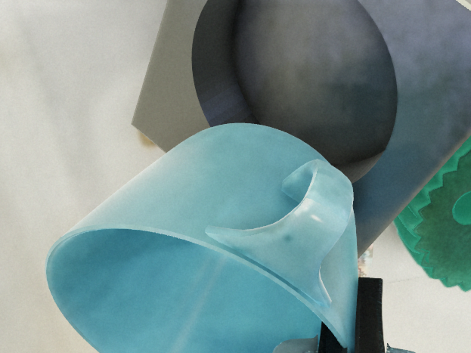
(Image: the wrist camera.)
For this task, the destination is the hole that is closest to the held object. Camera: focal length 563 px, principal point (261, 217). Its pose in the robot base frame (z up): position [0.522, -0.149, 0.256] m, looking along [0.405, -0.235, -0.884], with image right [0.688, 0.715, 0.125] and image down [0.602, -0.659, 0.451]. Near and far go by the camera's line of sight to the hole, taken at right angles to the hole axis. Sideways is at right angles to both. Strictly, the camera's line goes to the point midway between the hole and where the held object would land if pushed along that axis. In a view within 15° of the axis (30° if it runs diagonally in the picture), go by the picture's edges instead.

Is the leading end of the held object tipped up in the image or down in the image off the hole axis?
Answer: Up
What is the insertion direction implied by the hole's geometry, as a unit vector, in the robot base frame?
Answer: [0.34, 0.54, -0.77]
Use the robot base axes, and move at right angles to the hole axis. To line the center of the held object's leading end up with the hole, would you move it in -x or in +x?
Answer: -x
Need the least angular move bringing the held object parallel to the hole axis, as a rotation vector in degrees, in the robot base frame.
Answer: [2, -14, -9]
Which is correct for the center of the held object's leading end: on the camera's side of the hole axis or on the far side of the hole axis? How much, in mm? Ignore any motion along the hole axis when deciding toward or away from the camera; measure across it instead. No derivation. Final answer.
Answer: Far side, 25 mm
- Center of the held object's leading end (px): (265, 193)
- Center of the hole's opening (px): (285, 89)
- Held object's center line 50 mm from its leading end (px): (212, 301)
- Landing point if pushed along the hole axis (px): (284, 176)
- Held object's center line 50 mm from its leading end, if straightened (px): (180, 269)
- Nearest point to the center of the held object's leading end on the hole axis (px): (264, 103)
